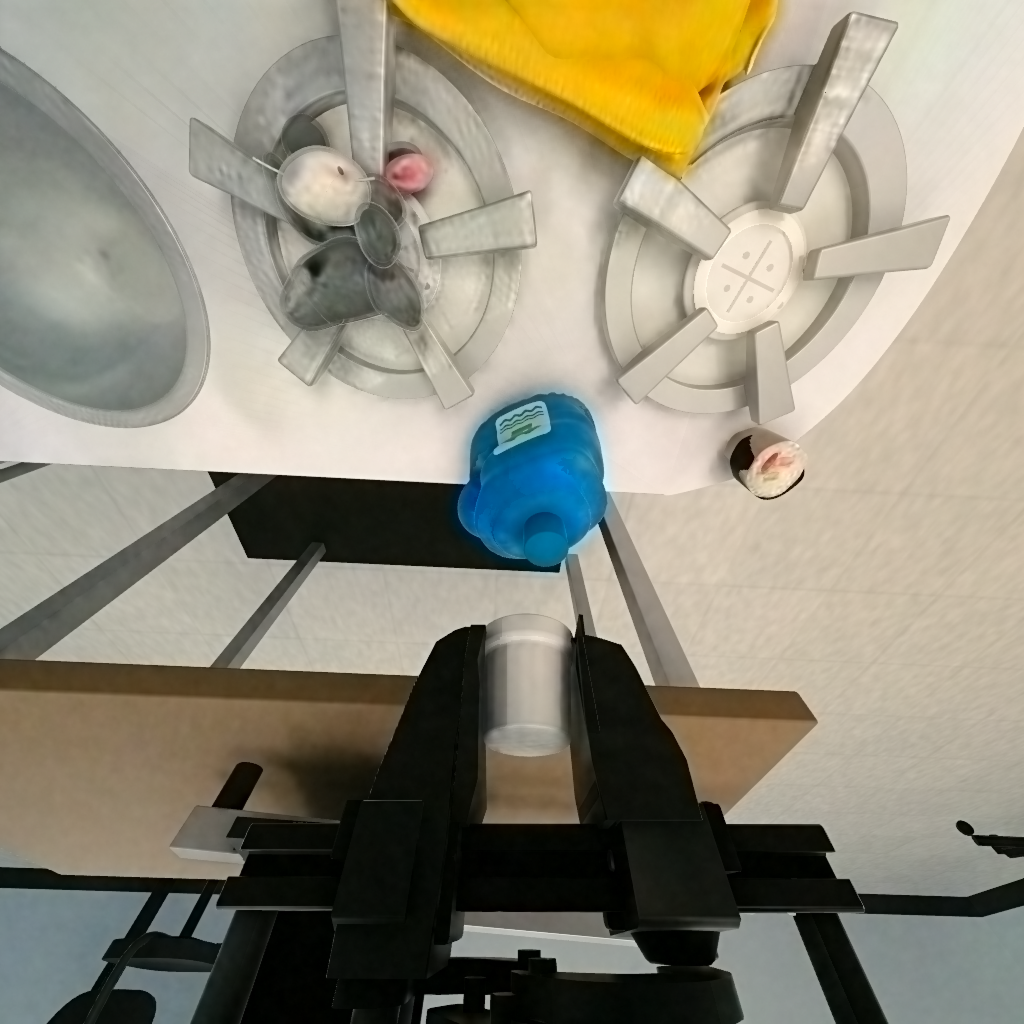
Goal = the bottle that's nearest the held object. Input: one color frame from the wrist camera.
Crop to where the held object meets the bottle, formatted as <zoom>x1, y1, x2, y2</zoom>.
<zoom>330, 480, 680, 830</zoom>
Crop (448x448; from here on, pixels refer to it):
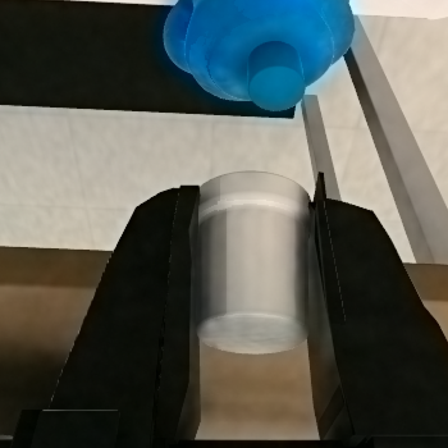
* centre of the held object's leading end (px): (251, 204)
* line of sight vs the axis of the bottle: 38.9°
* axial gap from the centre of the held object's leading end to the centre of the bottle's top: 33 mm
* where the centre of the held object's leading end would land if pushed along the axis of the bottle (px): (248, 101)
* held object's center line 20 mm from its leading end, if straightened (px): (253, 303)

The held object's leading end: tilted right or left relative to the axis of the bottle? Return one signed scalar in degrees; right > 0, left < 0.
+1.3

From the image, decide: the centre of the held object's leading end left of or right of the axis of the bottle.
left

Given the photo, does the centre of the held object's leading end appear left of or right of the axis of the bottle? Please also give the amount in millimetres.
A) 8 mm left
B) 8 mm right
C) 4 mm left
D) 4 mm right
A

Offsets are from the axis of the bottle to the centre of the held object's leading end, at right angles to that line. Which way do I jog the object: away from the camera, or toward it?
toward

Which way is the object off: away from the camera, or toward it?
away

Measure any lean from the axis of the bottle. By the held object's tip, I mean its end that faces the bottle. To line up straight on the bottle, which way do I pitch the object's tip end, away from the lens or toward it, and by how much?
Away from the lens, 7.2°
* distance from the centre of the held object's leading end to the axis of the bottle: 8 mm
